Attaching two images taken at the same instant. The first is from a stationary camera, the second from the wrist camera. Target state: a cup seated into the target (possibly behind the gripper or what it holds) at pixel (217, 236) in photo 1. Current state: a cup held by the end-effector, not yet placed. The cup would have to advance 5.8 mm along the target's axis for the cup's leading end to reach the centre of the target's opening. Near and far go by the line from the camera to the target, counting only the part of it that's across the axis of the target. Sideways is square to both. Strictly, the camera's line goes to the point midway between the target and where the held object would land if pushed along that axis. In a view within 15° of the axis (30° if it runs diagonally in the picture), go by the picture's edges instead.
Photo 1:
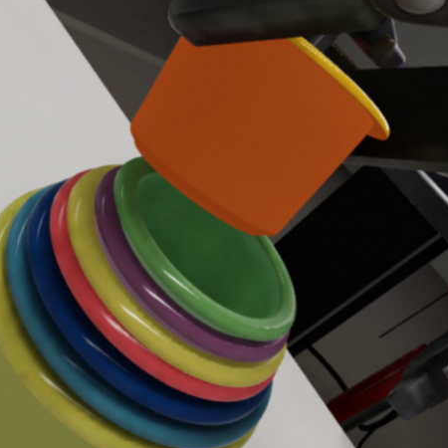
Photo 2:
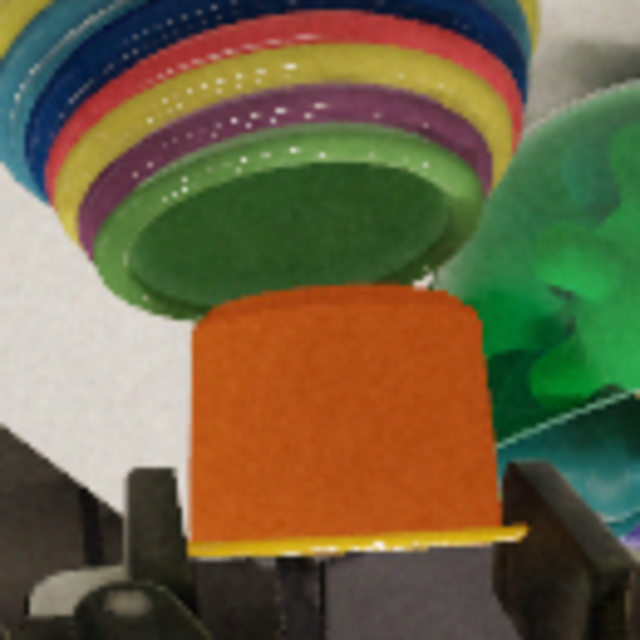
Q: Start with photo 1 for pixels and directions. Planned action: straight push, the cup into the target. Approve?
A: No. Swing the cup's tail end 7° right and 11° to the near side, pivoting on its leading end. Move the cup 11 mm right and 1 mm to the near side. Then push it straight in.
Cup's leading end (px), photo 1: (200, 186)
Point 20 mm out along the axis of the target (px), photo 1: (276, 178)
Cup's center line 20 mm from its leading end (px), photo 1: (253, 114)
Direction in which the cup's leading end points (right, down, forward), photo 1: [-0.58, 0.76, 0.29]
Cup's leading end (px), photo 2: (334, 310)
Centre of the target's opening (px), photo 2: (293, 250)
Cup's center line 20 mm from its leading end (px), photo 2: (341, 449)
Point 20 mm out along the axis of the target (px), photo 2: (317, 385)
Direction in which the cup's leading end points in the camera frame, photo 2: [-0.03, -0.99, 0.16]
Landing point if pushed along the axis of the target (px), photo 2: (327, 274)
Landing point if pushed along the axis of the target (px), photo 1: (185, 202)
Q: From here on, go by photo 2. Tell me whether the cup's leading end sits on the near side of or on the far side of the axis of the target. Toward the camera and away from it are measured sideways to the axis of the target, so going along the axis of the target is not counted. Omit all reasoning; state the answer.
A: Far side
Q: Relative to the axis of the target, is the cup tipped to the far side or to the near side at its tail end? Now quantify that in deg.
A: 12° to the far side
